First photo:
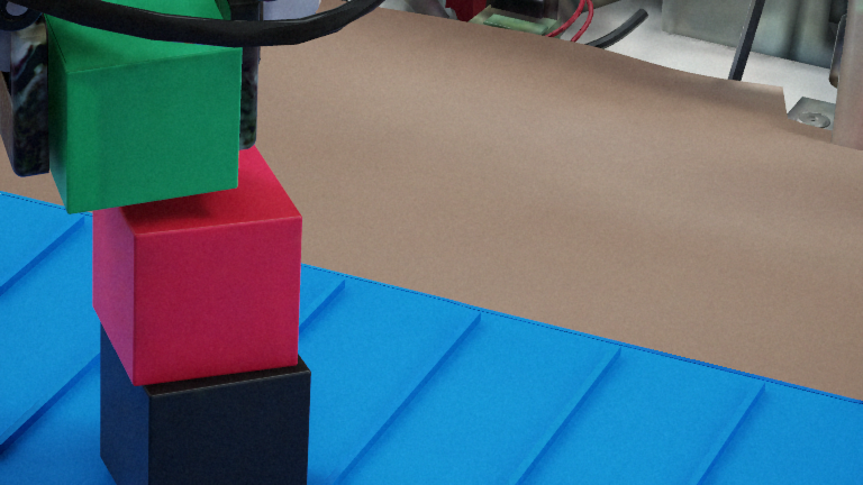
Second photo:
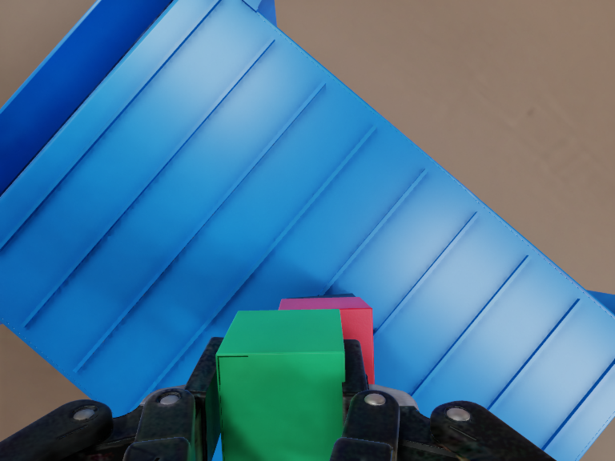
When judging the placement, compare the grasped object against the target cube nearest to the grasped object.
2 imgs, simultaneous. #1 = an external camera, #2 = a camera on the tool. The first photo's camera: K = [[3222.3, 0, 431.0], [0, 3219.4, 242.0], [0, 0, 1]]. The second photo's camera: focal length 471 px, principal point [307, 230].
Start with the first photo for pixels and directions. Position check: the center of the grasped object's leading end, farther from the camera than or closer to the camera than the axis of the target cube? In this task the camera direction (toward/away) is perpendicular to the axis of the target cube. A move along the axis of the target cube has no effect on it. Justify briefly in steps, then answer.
The first photo: leading end at [131, 150], target cube at [196, 187]
The second photo: leading end at [290, 357], target cube at [326, 357]
Let g be the gap along the axis, d the offset away from the first photo's camera, and s the offset to the right in the first photo
s ≈ -13.4 mm
In the first photo it looks 7.2 mm out along the axis: 0.89 g + 0.45 d + 0.01 s = 7.2
In the second photo it looks -2.9 mm out along the axis: 0.24 g - 0.86 d + 0.46 s = -2.9
Solving: g = 8.9 mm, d = -1.3 mm
=> closer
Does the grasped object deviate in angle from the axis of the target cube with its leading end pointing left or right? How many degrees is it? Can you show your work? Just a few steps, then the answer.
Leading end at [131, 150]
20 mm back along its center line: [131, 71]
If it were straight, that would be at [131, 60]
The difference has a component of 0.1 px right
At about 5.02 px/mm, that's 0.1 / 5.02 = 0.0 mm
Its tail end leans asin(0.0 / 20) = 0° that way
=> 0 degrees
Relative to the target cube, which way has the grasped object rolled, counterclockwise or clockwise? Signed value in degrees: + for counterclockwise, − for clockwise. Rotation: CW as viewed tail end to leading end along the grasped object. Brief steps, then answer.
Across its leading end, its midline runs from [46, 163] to [214, 137]
Matched to the target cube, that would run from [46, 163] to [214, 137]
So it's rolled about 0°
=> 0
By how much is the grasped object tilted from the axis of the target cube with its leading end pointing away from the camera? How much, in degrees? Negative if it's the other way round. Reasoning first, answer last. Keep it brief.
If it were straight, the grasped object would be seen about 64° from end-on
It's seen about 52° from end-on
Its tail end leans 64 - 52 = 12° closer to the camera, so its leading end points farther from the camera
=> 12
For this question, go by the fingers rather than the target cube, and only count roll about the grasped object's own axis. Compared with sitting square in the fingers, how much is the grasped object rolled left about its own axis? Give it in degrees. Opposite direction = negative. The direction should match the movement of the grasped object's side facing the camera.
0
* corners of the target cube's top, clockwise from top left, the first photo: [91, 158], [254, 141], [304, 216], [134, 235]
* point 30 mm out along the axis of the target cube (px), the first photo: [198, 54]
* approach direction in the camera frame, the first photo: [-0.05, 0.89, 0.46]
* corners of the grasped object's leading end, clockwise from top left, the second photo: [237, 310], [339, 308], [341, 403], [242, 404]
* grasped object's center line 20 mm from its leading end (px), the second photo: [286, 385]
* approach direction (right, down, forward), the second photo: [-0.02, 0.02, 1.00]
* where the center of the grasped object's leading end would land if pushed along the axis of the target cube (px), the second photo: [290, 351]
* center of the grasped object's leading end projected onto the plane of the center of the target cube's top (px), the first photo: [130, 188]
